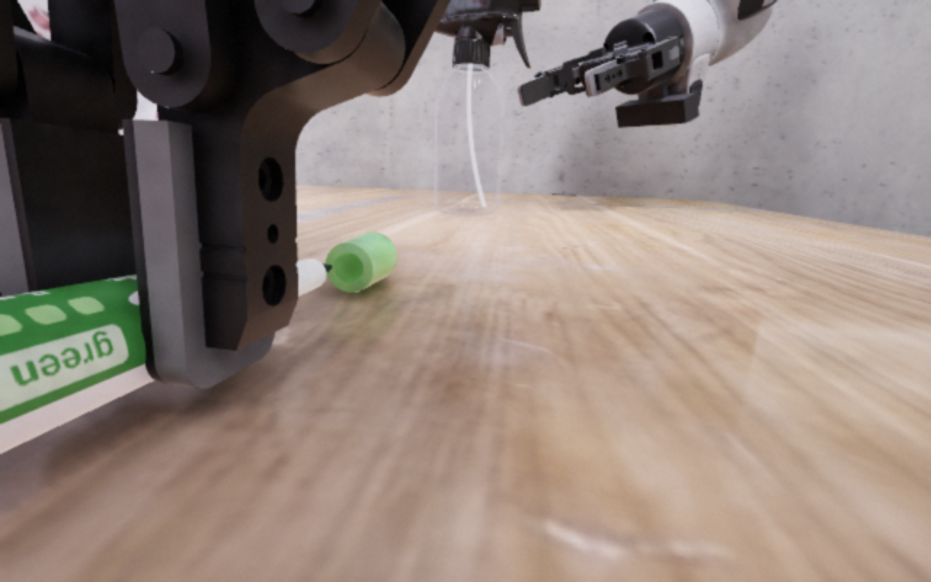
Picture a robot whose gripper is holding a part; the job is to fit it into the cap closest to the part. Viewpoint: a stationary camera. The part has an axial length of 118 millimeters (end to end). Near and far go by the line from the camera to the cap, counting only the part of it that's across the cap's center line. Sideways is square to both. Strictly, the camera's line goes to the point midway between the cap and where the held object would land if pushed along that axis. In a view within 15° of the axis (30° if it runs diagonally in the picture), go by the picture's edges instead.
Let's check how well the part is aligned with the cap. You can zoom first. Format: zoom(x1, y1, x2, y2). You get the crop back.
zoom(260, 160, 410, 310)
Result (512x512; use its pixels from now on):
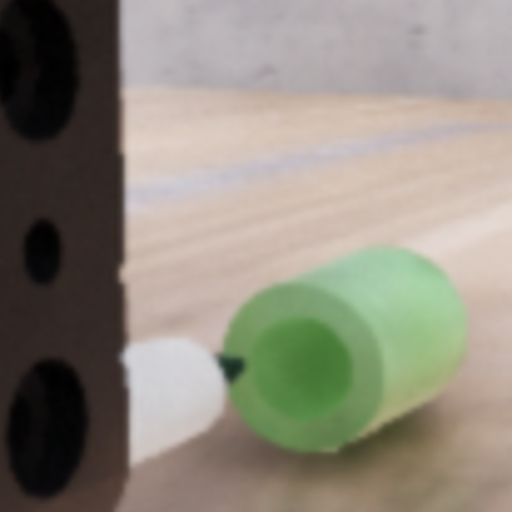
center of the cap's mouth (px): [301, 368]
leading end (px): [230, 369]
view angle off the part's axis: 28°
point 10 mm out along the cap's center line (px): [253, 391]
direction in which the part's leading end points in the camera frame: [0.18, -0.20, 0.96]
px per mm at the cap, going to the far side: 10.2
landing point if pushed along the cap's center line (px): [277, 348]
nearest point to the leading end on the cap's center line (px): [255, 390]

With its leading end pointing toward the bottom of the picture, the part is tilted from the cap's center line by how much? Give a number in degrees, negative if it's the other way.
3

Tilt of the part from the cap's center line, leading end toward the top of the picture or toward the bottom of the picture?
down
